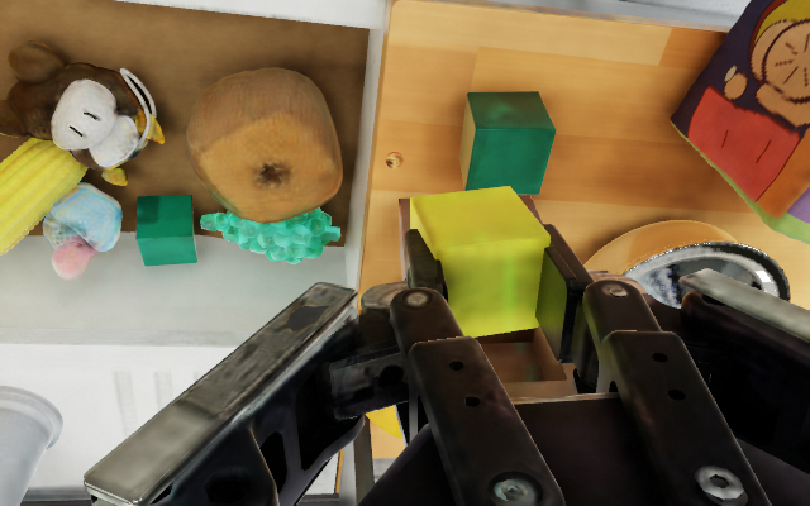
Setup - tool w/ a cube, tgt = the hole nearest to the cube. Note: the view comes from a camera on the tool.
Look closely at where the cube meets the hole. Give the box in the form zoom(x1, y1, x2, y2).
zoom(340, 160, 630, 450)
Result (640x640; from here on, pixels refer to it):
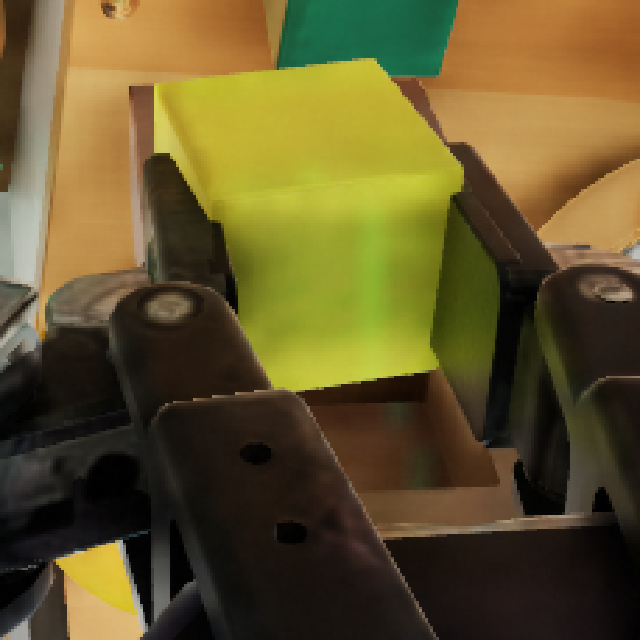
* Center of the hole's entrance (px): (343, 399)
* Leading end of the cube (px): (290, 319)
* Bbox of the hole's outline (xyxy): [205, 316, 502, 496]
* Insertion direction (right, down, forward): [0.00, 0.82, 0.57]
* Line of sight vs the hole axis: 48°
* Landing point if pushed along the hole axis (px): (283, 393)
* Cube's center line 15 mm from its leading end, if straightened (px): (297, 226)

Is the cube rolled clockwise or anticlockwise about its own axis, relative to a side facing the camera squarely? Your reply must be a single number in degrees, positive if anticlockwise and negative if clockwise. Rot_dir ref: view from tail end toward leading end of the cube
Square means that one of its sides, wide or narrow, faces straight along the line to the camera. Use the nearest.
19

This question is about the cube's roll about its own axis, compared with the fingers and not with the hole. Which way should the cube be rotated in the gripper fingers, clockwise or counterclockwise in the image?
Clockwise

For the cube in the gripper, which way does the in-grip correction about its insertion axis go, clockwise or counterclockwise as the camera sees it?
clockwise

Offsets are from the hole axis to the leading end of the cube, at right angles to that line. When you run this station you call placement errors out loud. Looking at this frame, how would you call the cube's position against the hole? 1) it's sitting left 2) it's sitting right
1

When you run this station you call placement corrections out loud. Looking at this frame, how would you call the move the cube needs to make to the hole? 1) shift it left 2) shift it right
2

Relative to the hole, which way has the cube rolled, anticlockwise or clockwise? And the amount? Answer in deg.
9° anticlockwise

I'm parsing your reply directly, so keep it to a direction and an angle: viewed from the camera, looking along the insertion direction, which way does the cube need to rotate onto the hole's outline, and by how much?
clockwise 9°

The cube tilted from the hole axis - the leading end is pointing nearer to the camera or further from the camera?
Nearer

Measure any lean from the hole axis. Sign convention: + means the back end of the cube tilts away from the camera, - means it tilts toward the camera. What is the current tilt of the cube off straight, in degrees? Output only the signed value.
+2
